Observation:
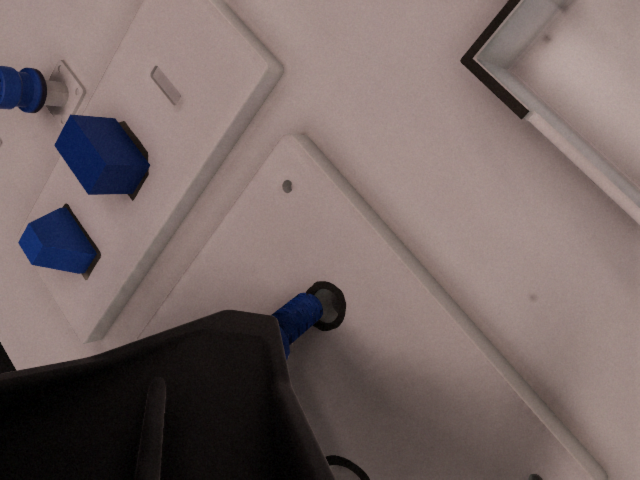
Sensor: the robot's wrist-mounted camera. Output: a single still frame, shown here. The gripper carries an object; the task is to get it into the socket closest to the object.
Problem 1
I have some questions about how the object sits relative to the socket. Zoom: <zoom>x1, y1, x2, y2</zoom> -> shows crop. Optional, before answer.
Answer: <zoom>250, 260, 370, 380</zoom>
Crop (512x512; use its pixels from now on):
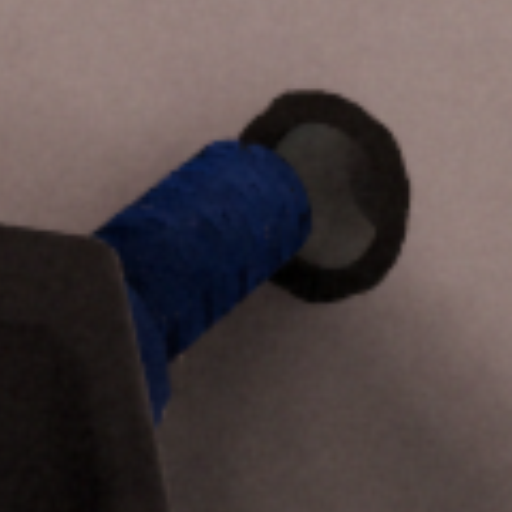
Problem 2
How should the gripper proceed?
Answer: Swing the object's rear end 15 degrees toward the top of the picture, pivoting on its leading end. Move the object 0.8 mm toward the bottom of the picture and 3.2 mm to the near side. Then slide it straight in.
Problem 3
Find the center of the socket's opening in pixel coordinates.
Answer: [317, 197]
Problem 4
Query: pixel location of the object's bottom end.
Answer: [249, 201]
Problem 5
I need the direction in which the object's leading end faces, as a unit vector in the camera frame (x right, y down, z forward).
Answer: [0.47, -0.31, 0.83]
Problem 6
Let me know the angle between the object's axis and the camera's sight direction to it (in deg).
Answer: 38
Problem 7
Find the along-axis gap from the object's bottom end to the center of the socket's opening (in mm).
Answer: 2.3
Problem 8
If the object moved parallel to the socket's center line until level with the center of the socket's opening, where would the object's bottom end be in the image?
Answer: [272, 195]
